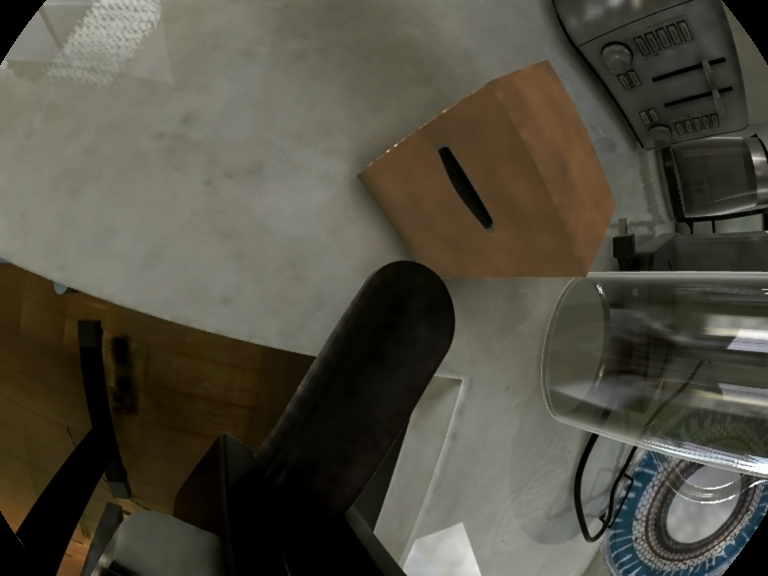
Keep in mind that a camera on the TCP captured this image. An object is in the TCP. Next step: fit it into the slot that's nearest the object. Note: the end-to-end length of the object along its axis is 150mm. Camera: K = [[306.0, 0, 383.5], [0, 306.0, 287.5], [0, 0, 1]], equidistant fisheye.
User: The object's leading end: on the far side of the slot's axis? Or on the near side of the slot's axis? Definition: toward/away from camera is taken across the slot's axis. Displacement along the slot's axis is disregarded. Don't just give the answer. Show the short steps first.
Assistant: Leading end at (434, 276), slot at (464, 189)
Gap along the axis ≈ 26.6 mm
Pushed straight in, it lands at (494, 214)
Its miss has a component of 4.6 px to the near side
Scale that way ≈ 2.5 px/mm
Offset = 4.6 / 2.5 = 1.8 mm
=> near side
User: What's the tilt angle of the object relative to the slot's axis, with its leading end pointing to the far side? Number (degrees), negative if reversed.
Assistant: 2
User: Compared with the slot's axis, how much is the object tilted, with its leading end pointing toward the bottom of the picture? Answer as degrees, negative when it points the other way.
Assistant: -12
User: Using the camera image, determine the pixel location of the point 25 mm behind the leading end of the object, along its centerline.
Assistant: (376, 373)
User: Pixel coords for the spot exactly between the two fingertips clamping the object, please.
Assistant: (264, 499)
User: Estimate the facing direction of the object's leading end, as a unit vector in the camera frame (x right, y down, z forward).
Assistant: [0.51, -0.77, 0.37]
